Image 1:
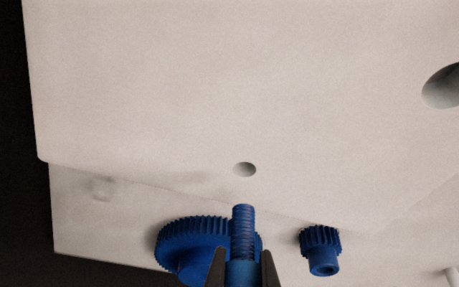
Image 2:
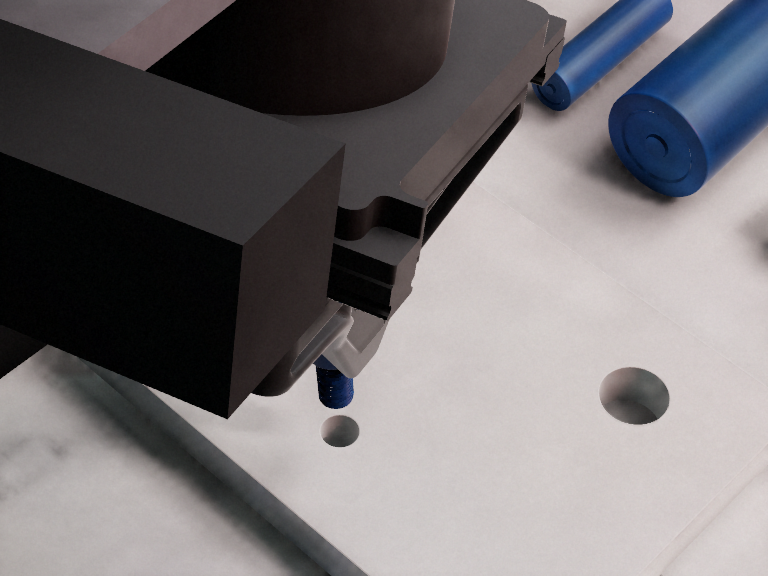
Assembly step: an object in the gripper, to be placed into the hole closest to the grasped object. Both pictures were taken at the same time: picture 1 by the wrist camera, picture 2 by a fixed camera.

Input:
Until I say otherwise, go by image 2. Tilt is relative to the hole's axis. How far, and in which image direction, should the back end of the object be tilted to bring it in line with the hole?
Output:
2.7° to the right
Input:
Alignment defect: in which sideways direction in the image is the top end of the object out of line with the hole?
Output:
Left
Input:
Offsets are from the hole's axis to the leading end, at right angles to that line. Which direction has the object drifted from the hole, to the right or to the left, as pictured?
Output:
It has drifted to the left.
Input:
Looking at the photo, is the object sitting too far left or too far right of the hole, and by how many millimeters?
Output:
Too far left, 1 mm
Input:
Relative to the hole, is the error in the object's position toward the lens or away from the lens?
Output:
Toward the lens
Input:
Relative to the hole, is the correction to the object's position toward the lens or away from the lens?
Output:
Away from the lens
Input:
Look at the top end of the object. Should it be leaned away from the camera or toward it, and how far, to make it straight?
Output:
Away from the camera, 3.5 degrees
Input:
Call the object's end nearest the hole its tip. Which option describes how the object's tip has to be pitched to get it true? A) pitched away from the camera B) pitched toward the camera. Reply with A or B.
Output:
B
